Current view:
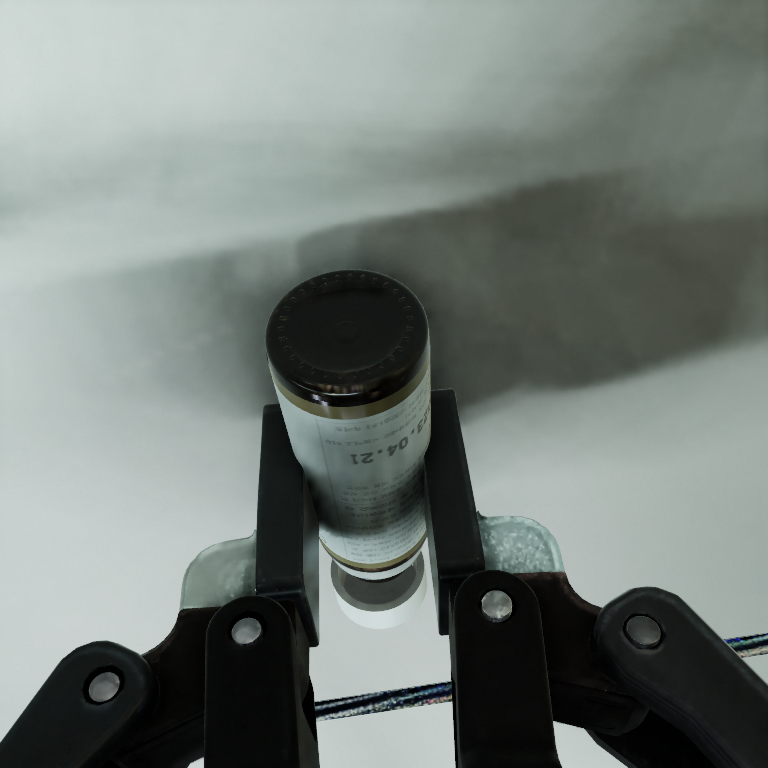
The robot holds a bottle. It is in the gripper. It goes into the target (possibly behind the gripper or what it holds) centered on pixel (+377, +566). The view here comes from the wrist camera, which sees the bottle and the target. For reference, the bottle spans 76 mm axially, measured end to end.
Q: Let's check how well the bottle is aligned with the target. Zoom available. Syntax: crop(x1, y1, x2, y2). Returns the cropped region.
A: crop(210, 410, 490, 690)
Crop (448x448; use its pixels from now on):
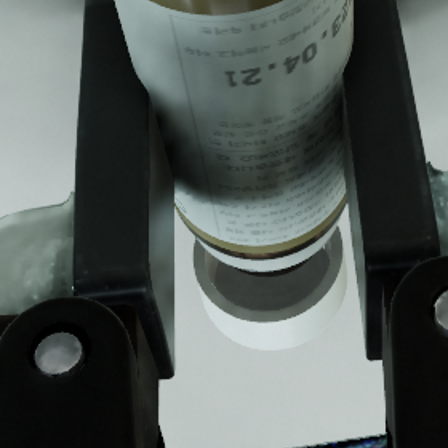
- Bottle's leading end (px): [268, 221]
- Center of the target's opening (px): [267, 250]
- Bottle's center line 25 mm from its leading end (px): [255, 136]
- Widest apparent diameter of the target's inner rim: 127 px
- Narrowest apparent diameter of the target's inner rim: 114 px
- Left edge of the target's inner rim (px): [205, 265]
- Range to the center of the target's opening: 17.7 cm
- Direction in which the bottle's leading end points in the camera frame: [0.05, 0.59, 0.80]
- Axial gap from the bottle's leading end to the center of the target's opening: 5.5 mm
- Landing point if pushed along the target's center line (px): [272, 240]

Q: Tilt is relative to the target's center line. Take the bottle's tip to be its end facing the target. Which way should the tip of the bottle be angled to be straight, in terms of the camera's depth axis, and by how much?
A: Toward the camera, 4.6°

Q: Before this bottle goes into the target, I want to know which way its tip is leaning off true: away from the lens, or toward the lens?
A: Away from the lens

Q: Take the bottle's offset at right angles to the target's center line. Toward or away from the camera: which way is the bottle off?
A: Away from the camera

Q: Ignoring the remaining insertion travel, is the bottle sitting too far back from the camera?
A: Yes.

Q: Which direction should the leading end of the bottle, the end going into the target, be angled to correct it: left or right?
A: right
